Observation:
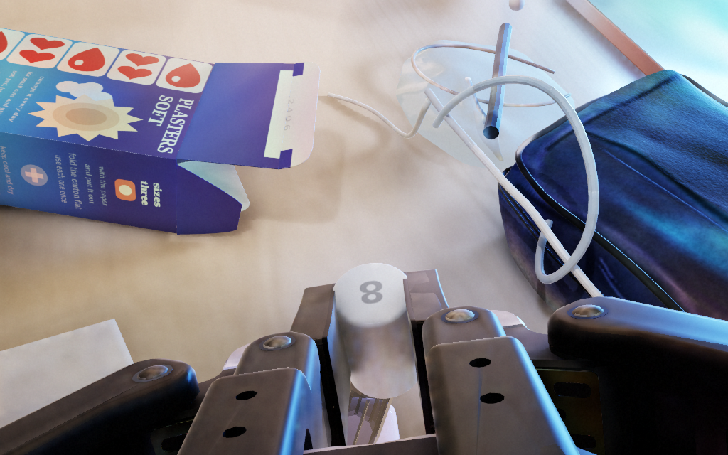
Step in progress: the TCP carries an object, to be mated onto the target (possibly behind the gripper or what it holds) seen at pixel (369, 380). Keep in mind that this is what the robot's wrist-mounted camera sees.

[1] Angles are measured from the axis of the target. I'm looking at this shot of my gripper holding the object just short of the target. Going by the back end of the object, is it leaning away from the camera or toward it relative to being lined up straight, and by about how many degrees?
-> Toward the camera, 7°
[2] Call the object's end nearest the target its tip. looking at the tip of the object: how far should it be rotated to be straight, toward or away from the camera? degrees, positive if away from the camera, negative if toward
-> -7°
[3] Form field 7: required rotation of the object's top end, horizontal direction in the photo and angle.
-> Right, 16°
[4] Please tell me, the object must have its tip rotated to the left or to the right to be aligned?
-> To the left.
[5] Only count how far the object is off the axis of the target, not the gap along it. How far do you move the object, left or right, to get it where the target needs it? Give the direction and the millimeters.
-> 2.4 mm left
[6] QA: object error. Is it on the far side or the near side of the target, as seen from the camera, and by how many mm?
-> Far side, 0.9 mm
